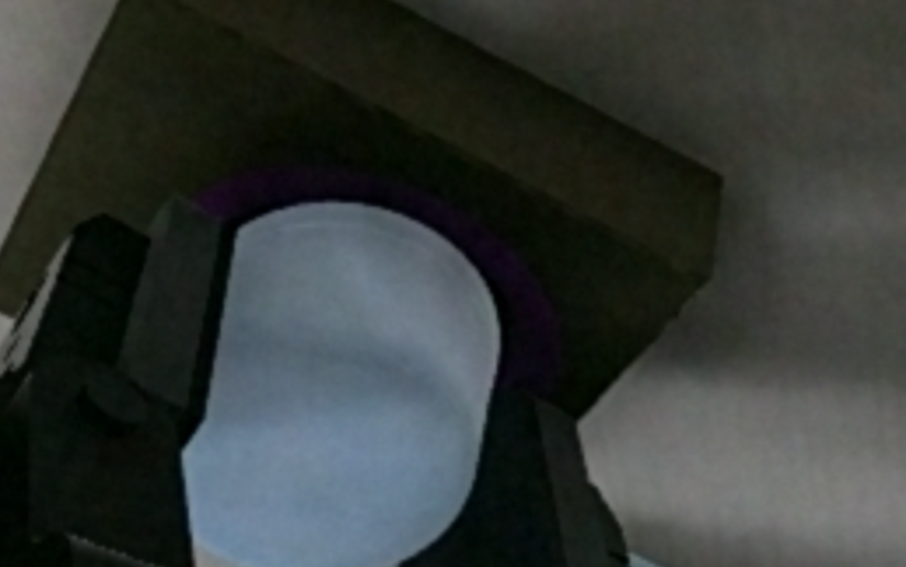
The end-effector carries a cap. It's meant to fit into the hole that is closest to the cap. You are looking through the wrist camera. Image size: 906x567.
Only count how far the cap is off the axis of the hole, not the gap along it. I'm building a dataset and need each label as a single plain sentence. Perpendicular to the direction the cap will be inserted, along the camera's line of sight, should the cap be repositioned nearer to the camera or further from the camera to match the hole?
It should be repositioned further from the camera.
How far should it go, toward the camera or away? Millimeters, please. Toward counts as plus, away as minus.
-4 mm
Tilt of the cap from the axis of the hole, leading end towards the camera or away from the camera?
Away
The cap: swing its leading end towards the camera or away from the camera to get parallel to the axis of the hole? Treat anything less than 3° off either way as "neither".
Towards
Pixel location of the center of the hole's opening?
(353, 324)
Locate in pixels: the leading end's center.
(341, 333)
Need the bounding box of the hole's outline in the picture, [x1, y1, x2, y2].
[192, 199, 519, 437]
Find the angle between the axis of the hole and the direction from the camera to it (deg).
48
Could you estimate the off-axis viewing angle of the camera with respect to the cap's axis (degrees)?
37
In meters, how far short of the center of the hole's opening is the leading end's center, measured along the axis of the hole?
0.005 m
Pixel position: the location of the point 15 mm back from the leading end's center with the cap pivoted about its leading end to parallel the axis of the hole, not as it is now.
(302, 447)
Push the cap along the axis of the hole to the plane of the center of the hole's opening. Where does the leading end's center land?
(353, 296)
